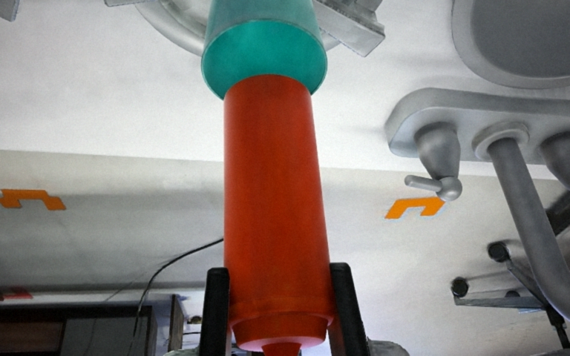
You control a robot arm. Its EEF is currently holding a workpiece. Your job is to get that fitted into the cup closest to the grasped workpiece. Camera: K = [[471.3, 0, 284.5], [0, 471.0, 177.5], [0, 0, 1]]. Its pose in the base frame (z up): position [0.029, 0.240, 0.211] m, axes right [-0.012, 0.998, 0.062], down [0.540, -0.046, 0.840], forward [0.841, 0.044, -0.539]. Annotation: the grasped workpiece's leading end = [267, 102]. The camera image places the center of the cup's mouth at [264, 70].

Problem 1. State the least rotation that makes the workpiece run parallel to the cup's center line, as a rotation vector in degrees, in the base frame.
[0, -4, 0]
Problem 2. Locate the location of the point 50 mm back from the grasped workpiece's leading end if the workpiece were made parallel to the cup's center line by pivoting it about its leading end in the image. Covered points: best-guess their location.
[274, 214]
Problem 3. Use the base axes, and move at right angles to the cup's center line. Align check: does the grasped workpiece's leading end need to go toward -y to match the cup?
yes
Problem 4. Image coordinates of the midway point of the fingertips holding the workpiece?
[278, 280]
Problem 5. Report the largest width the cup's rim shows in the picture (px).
121 px
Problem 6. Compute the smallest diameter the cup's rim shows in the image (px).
89 px
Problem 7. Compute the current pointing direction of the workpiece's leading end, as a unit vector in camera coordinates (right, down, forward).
[-0.07, -0.88, 0.47]
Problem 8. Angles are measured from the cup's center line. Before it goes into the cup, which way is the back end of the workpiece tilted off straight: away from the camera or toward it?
The back end is tilted 4.4° away from the camera.
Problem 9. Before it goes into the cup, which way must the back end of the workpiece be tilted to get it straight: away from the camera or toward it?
The back end must be tilted 4.4° toward the camera.
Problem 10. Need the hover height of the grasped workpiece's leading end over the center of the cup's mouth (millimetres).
5.1 mm
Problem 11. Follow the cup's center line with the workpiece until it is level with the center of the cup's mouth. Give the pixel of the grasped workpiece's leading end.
[267, 93]
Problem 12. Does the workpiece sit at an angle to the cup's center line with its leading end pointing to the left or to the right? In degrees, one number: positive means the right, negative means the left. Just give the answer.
-0.2
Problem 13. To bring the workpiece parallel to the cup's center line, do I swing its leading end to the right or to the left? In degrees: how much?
right, 0.2°
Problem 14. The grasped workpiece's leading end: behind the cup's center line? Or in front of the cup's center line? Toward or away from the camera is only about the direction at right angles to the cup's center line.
behind
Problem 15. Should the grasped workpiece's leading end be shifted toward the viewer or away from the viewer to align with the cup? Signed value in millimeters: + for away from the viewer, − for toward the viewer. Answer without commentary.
-12.5
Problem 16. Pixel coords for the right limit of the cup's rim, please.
[324, 67]
